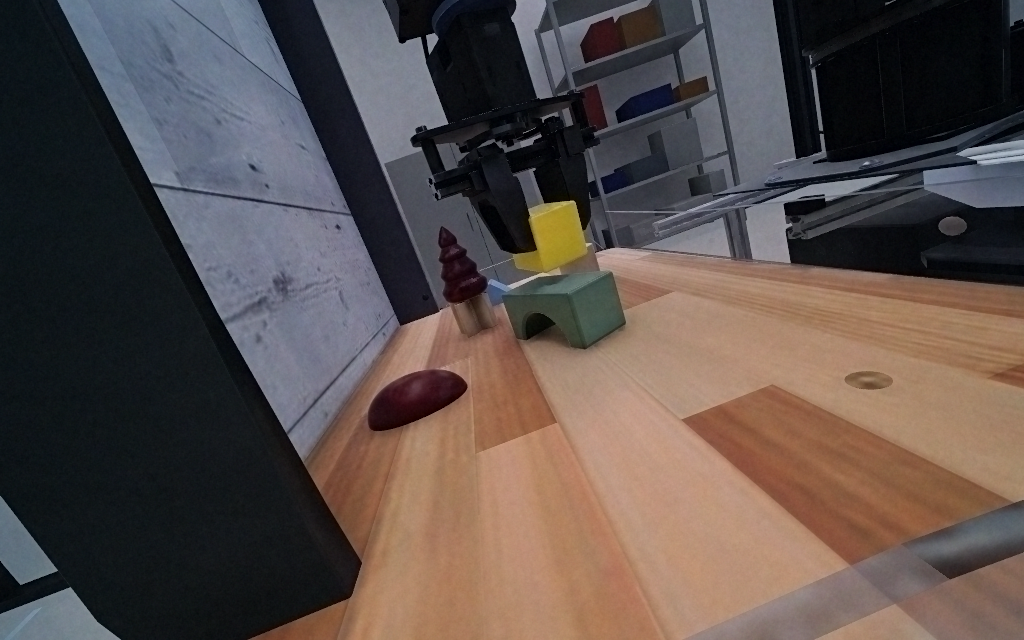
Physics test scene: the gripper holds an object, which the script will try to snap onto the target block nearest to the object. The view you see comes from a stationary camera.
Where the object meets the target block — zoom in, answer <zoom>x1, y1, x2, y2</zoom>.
<zoom>430, 160, 660, 390</zoom>
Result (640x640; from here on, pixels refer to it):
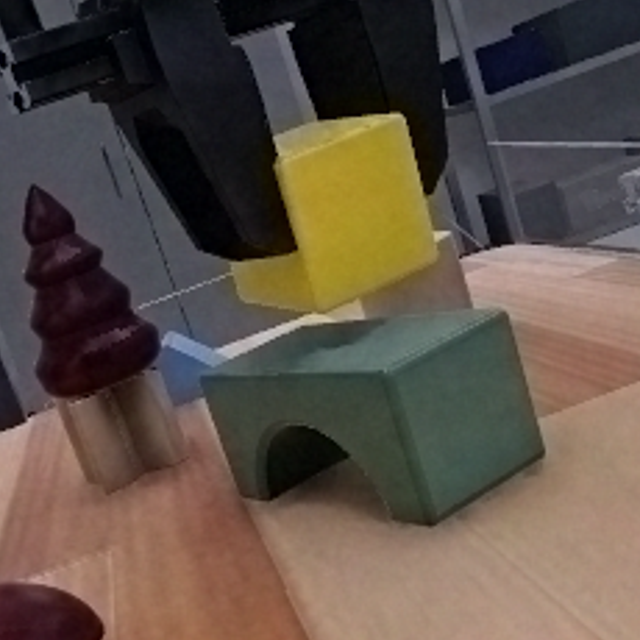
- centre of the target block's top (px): (336,342)
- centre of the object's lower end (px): (337,283)
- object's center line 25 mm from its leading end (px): (305,158)
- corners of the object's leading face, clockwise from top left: (239,304), (352,253), (442,260), (320,318)
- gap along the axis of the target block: 8.8 mm
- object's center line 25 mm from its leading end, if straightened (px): (298,159)
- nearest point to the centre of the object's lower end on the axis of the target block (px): (321,298)
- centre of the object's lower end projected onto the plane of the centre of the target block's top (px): (351,324)
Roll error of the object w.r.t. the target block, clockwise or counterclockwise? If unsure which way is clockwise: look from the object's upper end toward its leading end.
clockwise
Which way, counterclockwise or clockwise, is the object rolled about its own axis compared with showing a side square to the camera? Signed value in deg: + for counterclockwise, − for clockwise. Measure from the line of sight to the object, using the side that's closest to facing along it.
32.3
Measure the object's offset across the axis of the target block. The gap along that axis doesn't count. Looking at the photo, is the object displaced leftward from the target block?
No
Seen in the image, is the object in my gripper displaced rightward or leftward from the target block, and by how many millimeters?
Rightward, 3.8 mm
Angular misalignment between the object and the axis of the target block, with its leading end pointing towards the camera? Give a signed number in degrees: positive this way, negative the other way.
-7.1
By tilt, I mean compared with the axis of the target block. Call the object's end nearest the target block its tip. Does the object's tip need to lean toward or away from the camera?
It needs to lean toward the camera.
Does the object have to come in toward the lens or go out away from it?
in
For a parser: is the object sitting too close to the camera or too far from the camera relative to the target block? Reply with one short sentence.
It is too far from the camera.
